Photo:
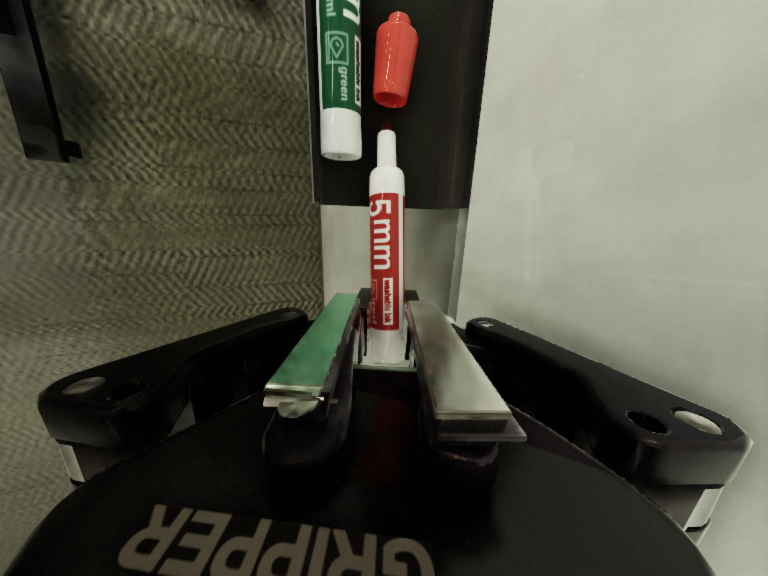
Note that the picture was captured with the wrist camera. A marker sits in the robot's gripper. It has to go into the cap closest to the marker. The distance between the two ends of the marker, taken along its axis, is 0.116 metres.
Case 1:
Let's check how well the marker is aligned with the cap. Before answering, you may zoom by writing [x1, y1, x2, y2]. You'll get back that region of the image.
[330, 50, 480, 200]
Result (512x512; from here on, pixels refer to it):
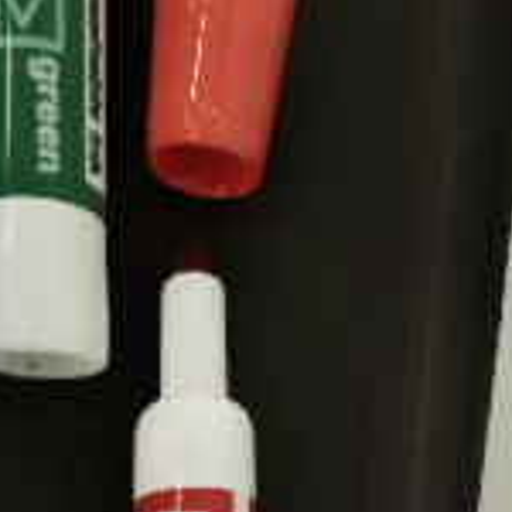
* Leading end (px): [192, 249]
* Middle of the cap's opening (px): [203, 172]
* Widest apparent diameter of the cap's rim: 102 px
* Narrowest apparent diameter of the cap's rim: 48 px
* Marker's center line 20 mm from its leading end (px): [194, 396]
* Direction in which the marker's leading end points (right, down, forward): [-0.01, -1.00, -0.09]
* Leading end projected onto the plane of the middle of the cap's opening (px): [200, 188]
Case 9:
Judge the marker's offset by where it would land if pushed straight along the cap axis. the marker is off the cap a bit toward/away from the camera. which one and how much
away, 5 mm
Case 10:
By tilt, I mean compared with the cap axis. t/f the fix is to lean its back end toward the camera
false
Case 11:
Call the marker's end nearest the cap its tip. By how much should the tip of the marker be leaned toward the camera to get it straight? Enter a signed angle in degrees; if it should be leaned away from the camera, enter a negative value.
10°
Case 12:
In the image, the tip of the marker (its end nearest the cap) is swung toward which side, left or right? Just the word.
left
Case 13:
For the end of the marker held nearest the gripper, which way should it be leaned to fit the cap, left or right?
left
